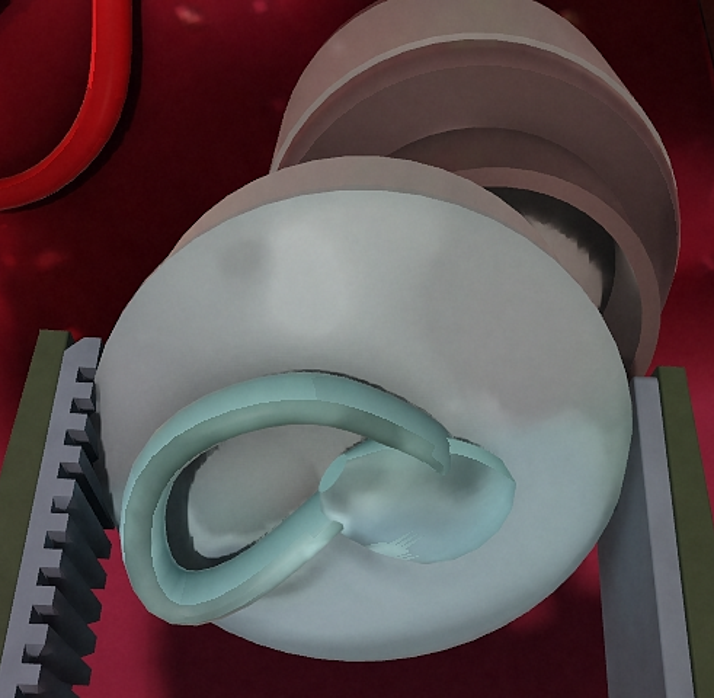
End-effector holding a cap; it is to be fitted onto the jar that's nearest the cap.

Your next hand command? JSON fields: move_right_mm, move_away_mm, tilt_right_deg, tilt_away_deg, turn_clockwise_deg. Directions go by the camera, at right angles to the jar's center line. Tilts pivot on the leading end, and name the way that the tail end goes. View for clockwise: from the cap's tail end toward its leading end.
{"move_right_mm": 19.1, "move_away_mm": 6.3, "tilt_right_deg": -1, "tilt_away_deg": 5, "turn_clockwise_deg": 0}

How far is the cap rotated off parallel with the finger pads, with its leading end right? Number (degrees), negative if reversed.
0
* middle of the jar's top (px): [486, 333]
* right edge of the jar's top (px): [662, 317]
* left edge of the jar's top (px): [311, 349]
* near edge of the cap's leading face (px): [337, 154]
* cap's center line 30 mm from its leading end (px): [363, 487]
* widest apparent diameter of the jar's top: 353 px
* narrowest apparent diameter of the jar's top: 303 px
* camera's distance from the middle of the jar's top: 16.4 cm
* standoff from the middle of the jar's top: 19.2 mm
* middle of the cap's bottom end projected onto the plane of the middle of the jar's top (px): [365, 309]
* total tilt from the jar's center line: 6°
